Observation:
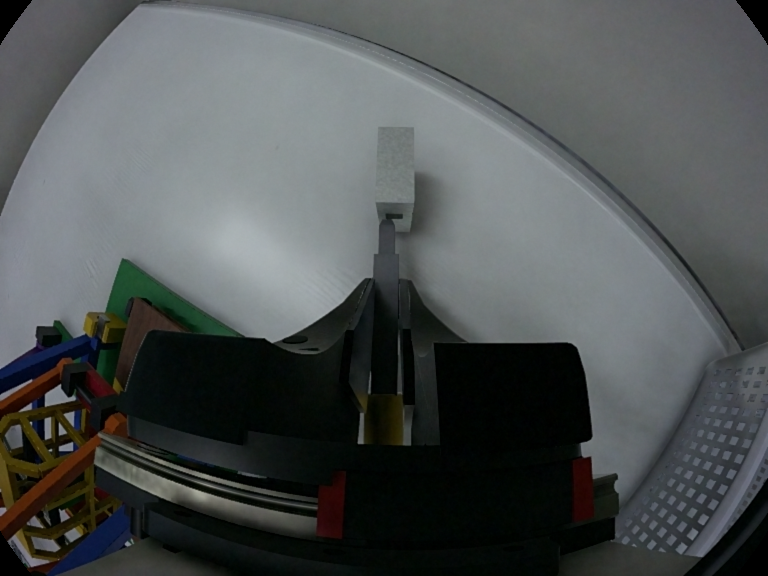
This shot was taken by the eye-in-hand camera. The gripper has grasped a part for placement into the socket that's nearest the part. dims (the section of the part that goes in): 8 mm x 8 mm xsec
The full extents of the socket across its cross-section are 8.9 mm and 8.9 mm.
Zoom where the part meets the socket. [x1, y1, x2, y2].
[340, 200, 440, 300]
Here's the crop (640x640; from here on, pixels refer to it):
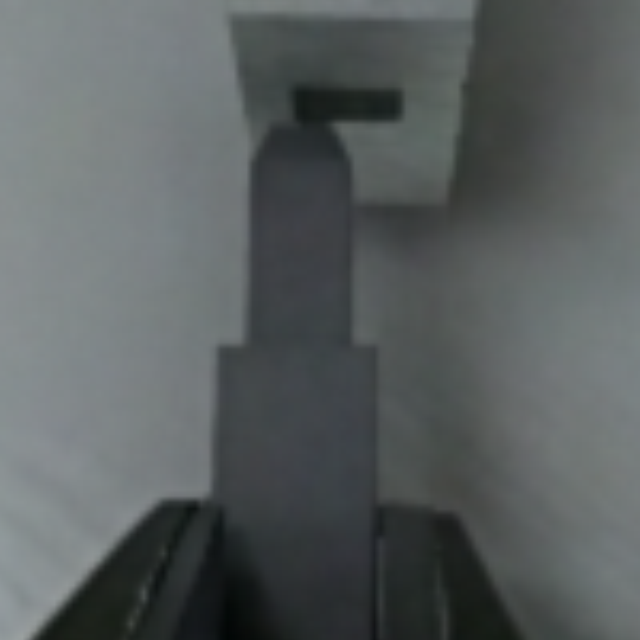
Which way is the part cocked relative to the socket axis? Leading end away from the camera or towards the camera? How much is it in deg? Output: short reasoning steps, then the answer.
If it were straight, the part would be seen about 73° from end-on
It's seen about 64° from end-on
Its rear end leans 73 - 64 = 9° towards the camera, so its leading end points away from the camera
So: away, 9°
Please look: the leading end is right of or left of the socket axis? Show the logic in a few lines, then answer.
Leading end at (303,136), socket at (346,105)
Gap along the axis ≈ 1.8 mm
Pushed straight in, it lands at (304,115)
Its miss has a component of 42.5 px left
Scale that way ≈ 12.51 px/mm
Offset = 42.5 / 12.51 = 3.4 mm
So: left
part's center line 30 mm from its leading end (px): (298,493)
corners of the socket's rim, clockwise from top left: (289,86), (403,88), (401,123), (293,120)
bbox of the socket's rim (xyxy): [289, 86, 403, 123]
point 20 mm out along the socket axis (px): (340,351)
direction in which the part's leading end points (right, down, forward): [0.02, -0.97, 0.24]
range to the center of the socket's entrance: 16.0 cm
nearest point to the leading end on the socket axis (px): (346,126)
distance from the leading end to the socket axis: 4.5 mm
